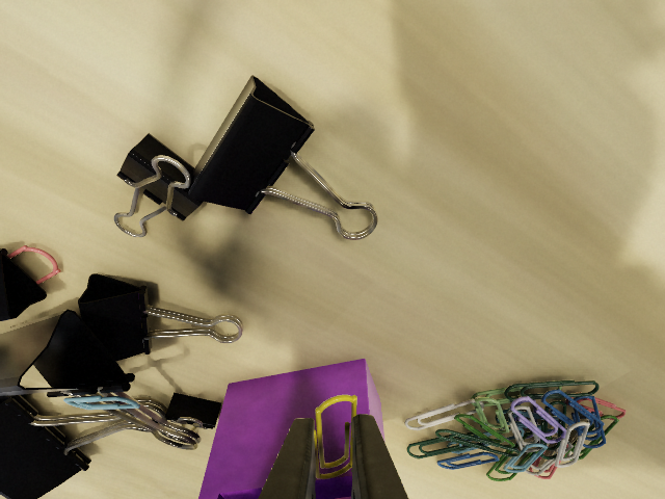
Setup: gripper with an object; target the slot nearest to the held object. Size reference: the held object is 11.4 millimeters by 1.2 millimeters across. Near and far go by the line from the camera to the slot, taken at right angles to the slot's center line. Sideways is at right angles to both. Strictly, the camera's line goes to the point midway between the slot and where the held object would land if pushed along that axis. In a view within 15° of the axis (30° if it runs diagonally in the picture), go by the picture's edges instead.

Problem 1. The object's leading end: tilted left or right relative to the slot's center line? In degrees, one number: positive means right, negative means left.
-10.5
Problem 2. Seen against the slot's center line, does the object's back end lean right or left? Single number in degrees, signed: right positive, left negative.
10.5
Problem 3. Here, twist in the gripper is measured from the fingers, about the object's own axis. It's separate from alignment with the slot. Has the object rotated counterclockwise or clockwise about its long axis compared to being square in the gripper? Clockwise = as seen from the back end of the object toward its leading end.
counterclockwise
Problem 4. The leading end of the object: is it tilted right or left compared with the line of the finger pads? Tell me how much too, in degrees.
right, 0.8°
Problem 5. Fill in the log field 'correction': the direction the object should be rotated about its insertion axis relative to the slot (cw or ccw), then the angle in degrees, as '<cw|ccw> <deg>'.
cw 17.4
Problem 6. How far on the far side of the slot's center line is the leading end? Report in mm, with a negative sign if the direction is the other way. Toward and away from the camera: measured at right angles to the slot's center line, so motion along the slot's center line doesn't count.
1.3
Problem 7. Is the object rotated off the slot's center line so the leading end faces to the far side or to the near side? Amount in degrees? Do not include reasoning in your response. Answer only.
far side, 12.2°
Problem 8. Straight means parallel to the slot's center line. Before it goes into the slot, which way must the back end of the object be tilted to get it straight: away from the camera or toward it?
The back end must be tilted 12.2° away from the camera.
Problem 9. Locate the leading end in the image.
(335, 475)
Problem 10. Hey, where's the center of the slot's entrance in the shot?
(328, 488)
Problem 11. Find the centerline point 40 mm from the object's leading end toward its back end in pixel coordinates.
(333, 401)
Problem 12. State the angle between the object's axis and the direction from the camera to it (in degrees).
20.5°
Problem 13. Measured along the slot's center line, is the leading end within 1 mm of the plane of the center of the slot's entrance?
yes
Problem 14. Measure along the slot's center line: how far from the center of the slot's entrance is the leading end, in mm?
0.9 mm
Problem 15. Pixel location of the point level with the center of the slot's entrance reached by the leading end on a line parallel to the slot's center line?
(335, 477)
